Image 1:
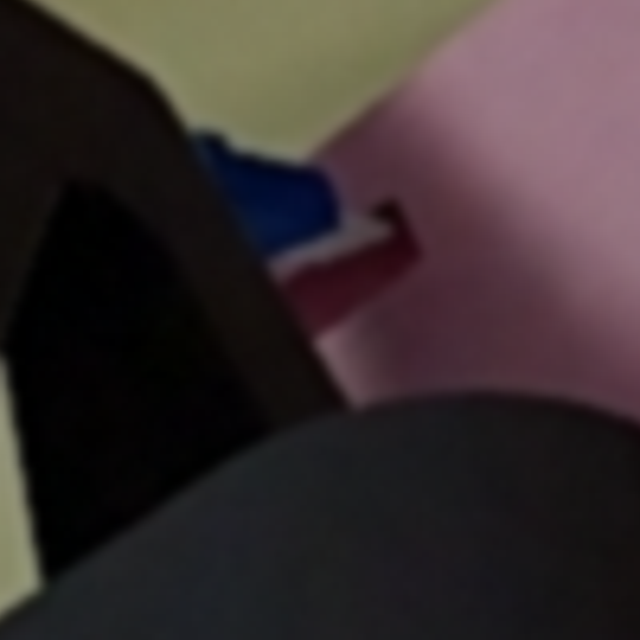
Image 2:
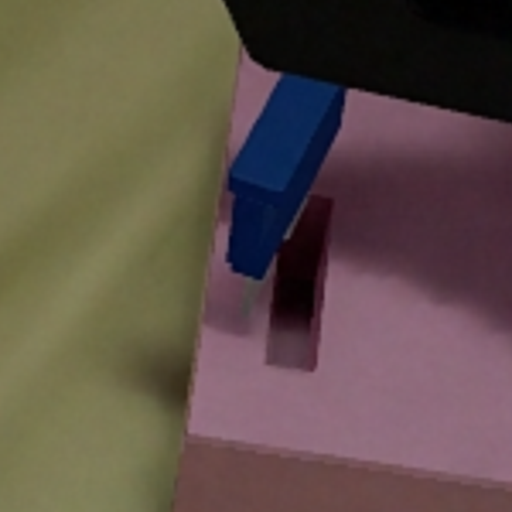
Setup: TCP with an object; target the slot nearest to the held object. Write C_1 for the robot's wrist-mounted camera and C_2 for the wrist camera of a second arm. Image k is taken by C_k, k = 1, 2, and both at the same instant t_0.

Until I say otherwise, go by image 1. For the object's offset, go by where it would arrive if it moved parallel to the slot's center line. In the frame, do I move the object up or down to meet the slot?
down
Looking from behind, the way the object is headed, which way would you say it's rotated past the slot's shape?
Clockwise.
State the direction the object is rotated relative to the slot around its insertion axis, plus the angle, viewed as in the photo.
clockwise, 15°
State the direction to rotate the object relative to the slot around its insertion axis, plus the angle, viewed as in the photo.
counterclockwise, 15°
